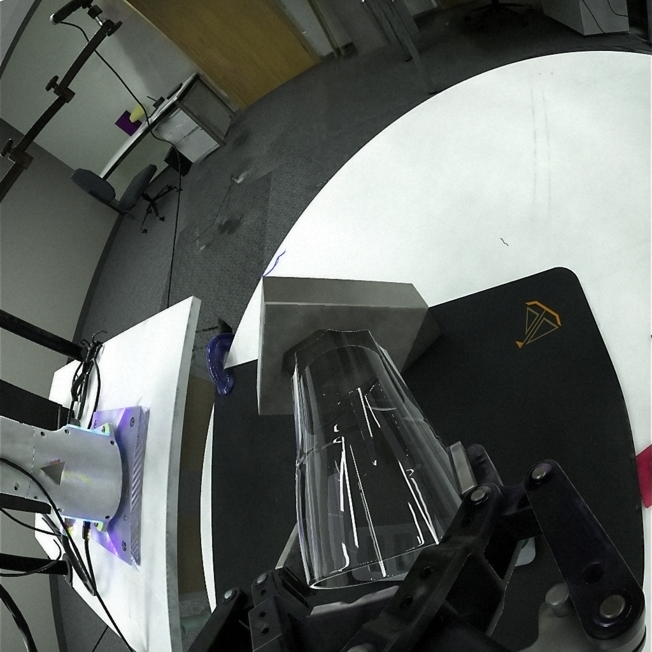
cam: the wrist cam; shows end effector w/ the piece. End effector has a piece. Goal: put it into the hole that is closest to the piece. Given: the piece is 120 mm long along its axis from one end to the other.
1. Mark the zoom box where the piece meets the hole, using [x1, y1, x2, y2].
[200, 200, 570, 570]
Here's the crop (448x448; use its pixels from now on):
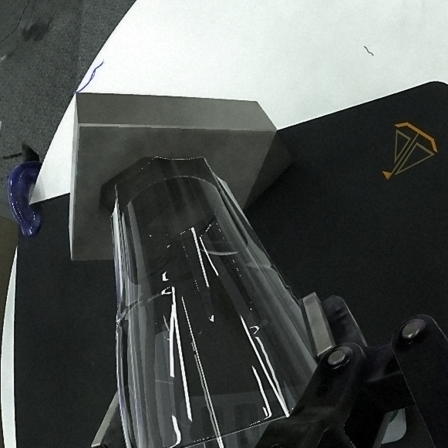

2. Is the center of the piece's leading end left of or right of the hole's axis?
right

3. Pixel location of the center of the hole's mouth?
(158, 202)

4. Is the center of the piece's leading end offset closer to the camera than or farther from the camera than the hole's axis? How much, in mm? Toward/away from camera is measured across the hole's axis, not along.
7 mm closer

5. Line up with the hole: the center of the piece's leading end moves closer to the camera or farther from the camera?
farther

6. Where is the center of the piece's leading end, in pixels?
(168, 199)

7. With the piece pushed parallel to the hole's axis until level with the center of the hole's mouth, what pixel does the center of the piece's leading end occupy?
(165, 191)

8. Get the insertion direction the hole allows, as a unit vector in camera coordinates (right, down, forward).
[-0.19, -0.63, 0.76]

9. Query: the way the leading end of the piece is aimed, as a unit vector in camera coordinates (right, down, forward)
[-0.19, -0.62, 0.76]

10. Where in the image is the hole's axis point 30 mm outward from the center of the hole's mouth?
(170, 248)

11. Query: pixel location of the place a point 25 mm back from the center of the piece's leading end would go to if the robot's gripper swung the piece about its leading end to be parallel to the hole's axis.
(180, 238)

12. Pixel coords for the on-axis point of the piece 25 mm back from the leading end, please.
(180, 237)

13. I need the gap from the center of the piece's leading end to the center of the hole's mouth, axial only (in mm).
6
